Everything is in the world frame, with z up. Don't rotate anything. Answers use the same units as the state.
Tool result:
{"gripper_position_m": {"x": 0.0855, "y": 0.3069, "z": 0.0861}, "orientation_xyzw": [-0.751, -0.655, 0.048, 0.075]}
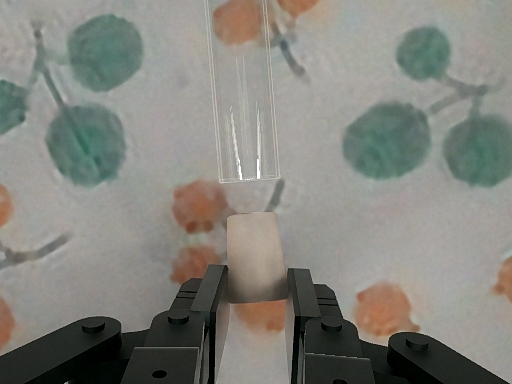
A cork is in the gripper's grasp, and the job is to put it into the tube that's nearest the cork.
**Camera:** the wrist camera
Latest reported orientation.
[-0.751, -0.655, 0.048, 0.075]
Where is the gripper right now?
{"x": 0.0855, "y": 0.3069, "z": 0.0861}
